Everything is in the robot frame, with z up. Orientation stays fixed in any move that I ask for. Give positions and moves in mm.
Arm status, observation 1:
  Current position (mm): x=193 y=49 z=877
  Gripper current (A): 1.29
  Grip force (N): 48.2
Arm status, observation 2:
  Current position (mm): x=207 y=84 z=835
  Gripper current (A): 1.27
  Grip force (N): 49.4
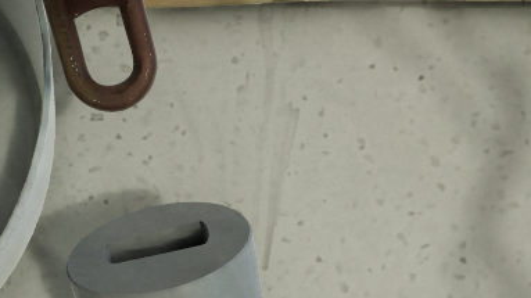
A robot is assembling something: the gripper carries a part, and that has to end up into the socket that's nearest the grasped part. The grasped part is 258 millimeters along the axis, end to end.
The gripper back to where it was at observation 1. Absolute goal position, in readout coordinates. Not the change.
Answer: x=193 y=49 z=877

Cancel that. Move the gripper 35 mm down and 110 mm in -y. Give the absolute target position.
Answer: x=207 y=-26 z=800
